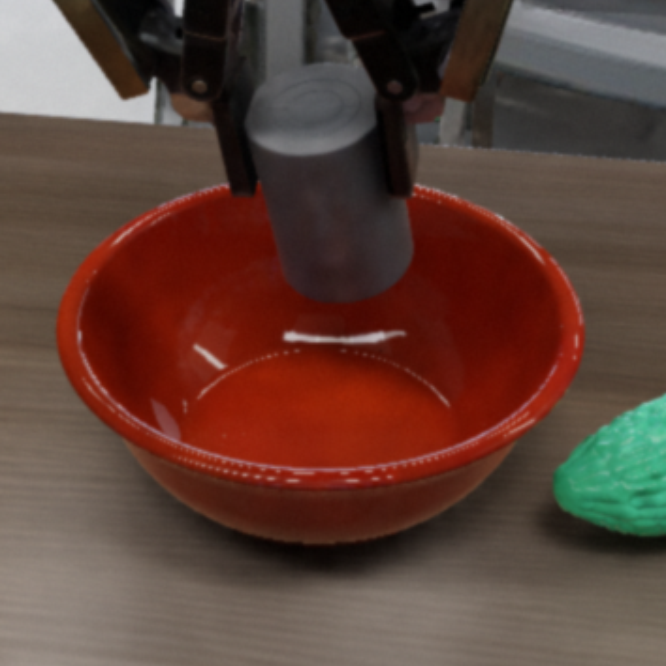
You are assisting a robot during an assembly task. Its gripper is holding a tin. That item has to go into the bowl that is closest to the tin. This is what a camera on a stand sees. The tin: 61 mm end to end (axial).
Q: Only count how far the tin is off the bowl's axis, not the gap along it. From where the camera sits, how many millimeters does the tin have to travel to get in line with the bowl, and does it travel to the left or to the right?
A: 6.7 mm, to the left
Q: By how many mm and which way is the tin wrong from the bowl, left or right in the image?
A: 6.7 mm right
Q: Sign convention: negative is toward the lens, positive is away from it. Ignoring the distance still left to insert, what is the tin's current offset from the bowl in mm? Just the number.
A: 15.3
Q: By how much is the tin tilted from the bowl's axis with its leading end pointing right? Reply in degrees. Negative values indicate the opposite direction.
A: 10
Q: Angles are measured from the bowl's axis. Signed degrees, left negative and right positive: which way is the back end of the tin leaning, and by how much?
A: -10°
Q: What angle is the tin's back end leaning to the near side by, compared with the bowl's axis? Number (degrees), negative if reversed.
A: 10
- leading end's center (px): (347, 255)
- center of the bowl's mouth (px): (324, 302)
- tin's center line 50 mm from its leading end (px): (321, 133)
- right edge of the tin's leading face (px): (414, 248)
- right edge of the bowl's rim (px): (564, 306)
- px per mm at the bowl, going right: 3.3
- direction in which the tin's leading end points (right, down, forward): [0.12, 0.78, 0.61]
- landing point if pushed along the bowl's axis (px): (346, 274)
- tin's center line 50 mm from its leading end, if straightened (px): (351, 115)
